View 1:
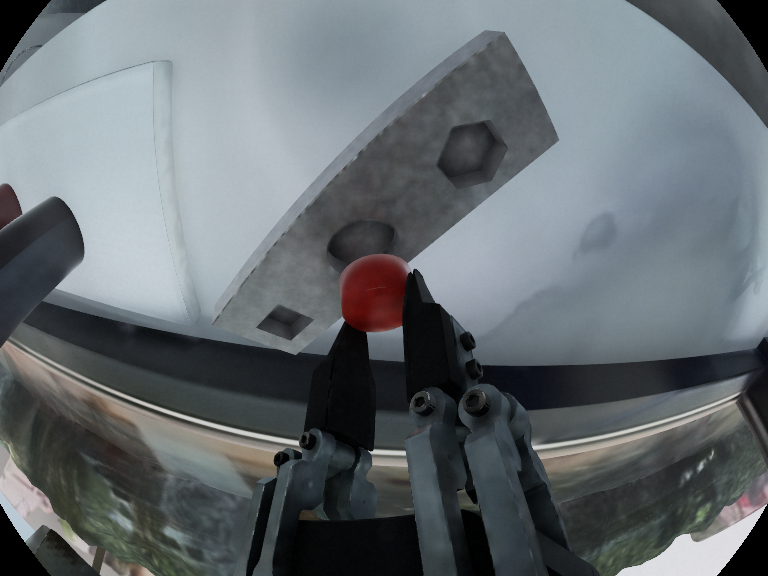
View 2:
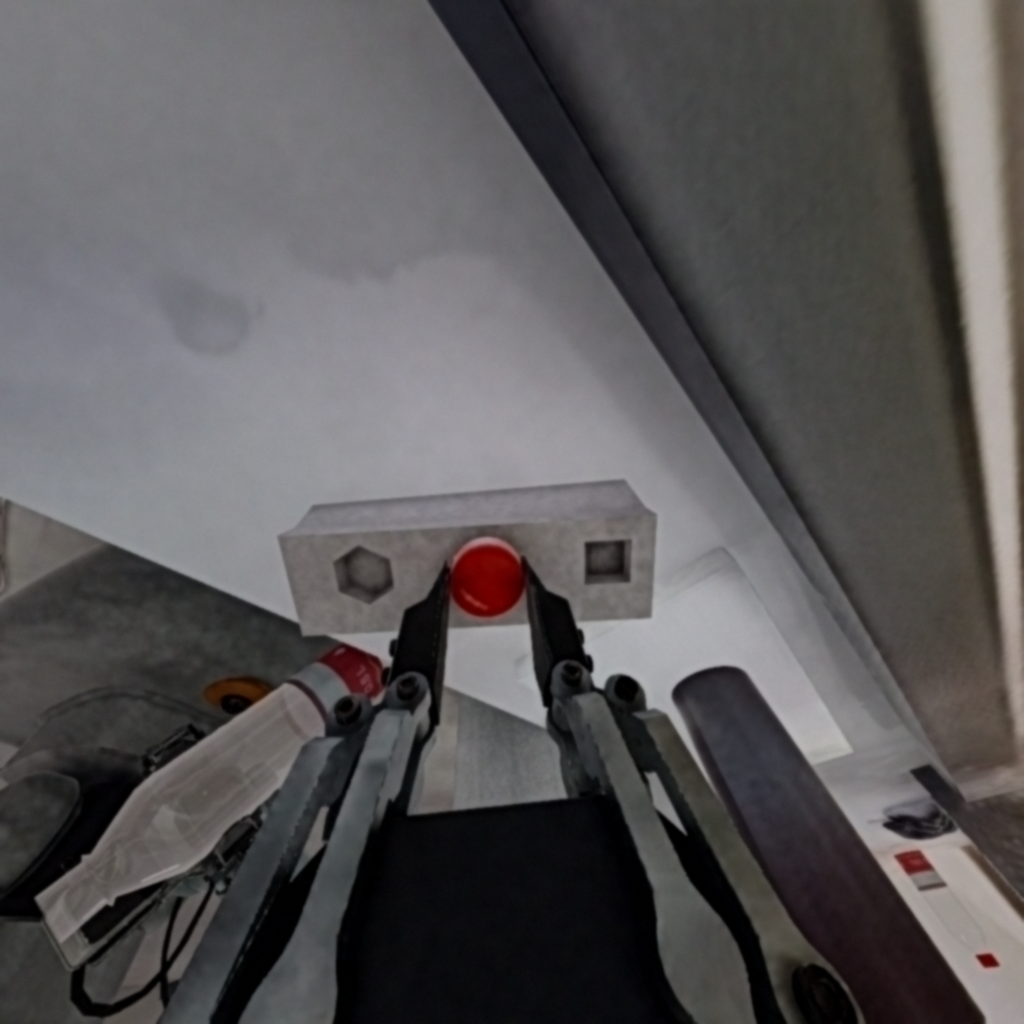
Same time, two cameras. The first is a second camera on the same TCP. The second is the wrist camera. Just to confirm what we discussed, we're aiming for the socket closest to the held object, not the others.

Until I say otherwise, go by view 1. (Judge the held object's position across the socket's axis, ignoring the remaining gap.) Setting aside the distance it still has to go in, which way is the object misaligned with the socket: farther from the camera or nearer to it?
Farther
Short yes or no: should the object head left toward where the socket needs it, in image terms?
Yes
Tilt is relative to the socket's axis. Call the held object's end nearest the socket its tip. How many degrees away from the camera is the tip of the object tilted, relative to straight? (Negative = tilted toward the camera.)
-3°
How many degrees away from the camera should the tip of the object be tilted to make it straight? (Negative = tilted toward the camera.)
3°
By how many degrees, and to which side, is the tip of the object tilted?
5° to the right
